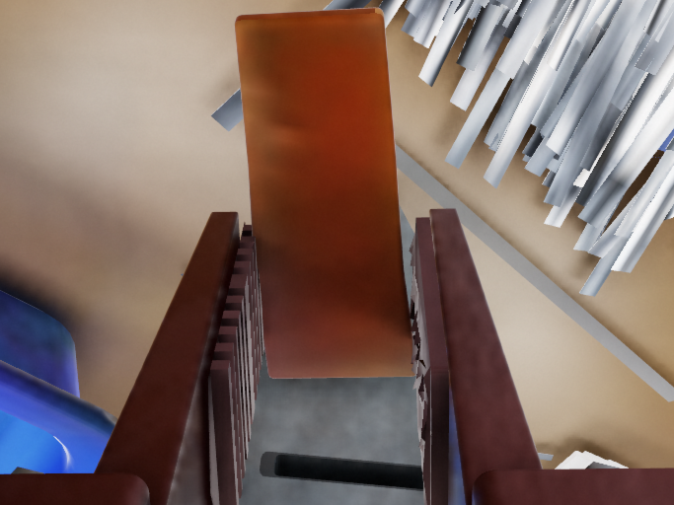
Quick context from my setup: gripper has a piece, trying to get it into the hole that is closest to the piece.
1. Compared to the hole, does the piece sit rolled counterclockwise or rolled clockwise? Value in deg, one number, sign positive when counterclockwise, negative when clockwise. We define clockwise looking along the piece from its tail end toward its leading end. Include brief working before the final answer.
Across its leading end, its midline runs from [269, 375] to [417, 372]
Matched to the hole, that would run from [269, 373] to [417, 374]
So it's rolled about 2° counterclockwise
=> 2
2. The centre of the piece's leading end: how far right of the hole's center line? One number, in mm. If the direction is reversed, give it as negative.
-3.1
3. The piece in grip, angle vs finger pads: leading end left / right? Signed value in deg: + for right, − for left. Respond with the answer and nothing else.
2
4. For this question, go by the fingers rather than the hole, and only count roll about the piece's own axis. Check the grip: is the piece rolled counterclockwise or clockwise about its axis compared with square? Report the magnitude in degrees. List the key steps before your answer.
Across its leading end, its midline runs from [269, 375] to [417, 372]
Square in the fingers, that would run from [268, 376] to [417, 371]
So it's rolled about 1° clockwise
=> clockwise, 1°
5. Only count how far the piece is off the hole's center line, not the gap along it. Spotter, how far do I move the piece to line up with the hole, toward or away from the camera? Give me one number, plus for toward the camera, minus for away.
+9.2 mm
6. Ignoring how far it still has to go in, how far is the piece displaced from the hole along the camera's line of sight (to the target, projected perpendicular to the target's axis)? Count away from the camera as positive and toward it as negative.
+9.2 mm
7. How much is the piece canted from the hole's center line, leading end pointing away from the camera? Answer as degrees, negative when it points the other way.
0
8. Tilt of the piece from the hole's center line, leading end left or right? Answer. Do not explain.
right
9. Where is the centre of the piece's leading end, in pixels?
[343, 373]
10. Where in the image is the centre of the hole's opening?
[353, 471]
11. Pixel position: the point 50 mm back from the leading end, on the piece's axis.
[317, 112]
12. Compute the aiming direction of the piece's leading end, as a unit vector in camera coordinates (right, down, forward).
[0.07, 0.79, 0.62]
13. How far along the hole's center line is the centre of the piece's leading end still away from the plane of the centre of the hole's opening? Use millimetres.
11.7 mm
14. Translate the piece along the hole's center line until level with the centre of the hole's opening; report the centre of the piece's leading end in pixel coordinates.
[338, 422]
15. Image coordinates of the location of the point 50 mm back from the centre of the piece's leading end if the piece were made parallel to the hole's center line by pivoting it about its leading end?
[367, 115]
